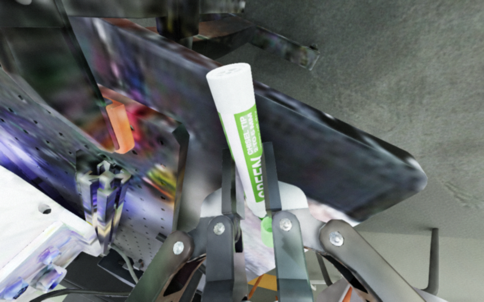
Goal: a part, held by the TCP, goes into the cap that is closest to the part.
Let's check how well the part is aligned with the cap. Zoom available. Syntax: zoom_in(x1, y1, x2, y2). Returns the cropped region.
zoom_in(230, 190, 330, 290)
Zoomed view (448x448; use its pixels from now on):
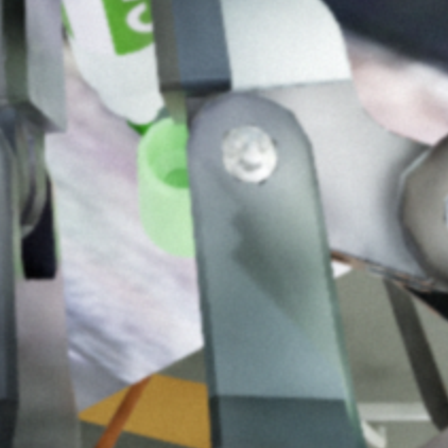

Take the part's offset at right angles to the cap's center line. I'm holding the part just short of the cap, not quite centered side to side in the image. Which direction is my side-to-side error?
Leftward.

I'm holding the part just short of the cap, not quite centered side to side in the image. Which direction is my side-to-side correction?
Rightward.

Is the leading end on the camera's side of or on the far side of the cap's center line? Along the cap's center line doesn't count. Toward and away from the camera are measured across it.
Camera's side

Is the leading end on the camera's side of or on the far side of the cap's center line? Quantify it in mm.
2.8 mm to the camera's side

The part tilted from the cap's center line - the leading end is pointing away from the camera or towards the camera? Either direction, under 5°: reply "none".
none

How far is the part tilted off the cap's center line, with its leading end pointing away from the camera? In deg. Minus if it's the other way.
2

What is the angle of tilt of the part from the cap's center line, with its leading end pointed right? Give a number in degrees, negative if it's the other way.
4

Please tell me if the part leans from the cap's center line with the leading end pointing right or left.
Right

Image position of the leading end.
(142, 124)

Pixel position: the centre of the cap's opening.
(181, 155)

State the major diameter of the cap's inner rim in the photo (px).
71

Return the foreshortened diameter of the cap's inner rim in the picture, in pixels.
64

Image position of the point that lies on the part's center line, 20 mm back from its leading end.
(126, 60)

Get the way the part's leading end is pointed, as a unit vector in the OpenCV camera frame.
[0.20, 0.76, 0.61]

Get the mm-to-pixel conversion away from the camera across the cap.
4.9

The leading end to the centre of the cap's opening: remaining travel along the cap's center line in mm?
15.5 mm

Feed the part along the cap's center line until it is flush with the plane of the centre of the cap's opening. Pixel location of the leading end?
(146, 169)
